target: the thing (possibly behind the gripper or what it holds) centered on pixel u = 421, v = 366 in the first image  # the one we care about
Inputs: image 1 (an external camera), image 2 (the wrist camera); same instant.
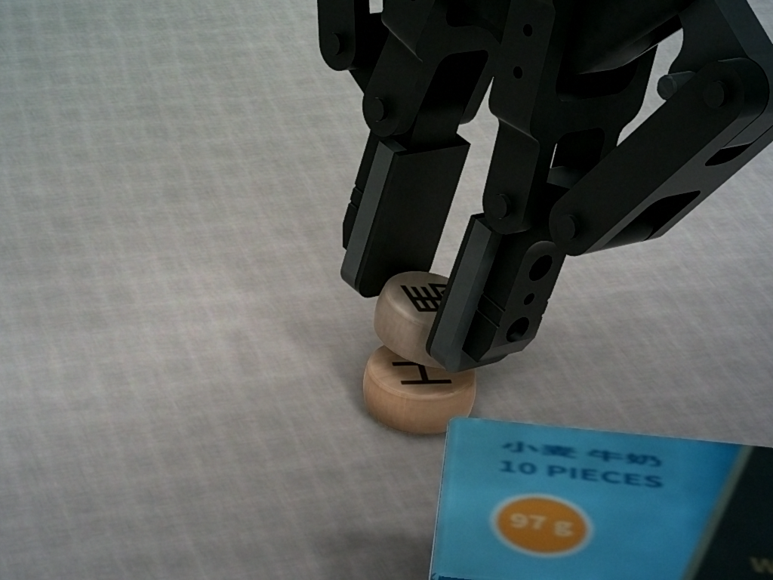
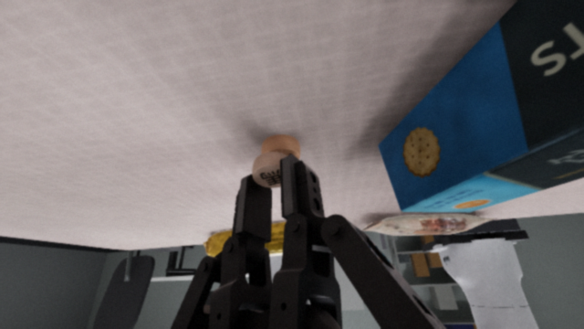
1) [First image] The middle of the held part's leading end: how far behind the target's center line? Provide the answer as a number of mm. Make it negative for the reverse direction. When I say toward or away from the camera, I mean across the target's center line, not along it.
5.1

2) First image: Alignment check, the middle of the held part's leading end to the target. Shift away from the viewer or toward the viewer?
toward

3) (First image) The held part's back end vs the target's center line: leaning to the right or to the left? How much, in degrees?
right, 12 degrees

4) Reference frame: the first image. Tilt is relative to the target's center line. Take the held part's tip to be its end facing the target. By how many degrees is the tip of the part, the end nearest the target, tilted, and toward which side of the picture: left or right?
12° to the left

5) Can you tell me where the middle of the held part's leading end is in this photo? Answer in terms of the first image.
(424, 338)

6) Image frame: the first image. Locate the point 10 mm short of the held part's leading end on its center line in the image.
(436, 301)

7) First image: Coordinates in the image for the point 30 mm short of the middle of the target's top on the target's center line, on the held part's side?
(432, 251)

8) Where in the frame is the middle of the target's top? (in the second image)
(281, 158)

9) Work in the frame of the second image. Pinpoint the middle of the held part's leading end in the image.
(273, 163)

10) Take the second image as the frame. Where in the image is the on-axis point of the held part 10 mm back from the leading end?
(273, 177)

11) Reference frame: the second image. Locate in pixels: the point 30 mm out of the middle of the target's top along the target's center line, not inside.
(282, 204)

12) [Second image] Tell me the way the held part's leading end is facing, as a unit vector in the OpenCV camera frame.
[-0.05, -0.79, 0.61]

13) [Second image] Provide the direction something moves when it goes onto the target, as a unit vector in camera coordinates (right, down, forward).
[-0.04, -0.90, 0.44]

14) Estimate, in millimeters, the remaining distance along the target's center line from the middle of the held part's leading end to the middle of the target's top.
4.2 mm

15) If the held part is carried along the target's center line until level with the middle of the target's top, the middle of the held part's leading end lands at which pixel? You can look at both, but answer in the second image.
(273, 157)

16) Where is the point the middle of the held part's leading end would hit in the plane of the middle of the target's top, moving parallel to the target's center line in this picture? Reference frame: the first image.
(422, 353)

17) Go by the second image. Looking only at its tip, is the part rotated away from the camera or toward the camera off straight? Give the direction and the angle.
Away from the camera, 12°

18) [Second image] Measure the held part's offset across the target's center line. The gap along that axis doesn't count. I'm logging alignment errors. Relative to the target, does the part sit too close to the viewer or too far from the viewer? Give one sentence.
It sits too close to the viewer.
